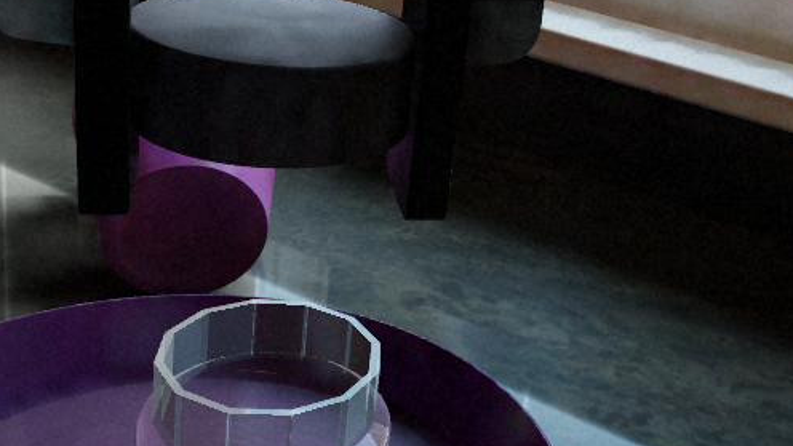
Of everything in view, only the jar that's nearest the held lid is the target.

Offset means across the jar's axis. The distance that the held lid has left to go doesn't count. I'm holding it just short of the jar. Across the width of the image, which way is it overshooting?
To the left.
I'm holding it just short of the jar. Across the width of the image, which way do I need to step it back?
To the right.
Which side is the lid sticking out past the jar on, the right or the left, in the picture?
left
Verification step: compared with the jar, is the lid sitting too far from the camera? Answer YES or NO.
YES
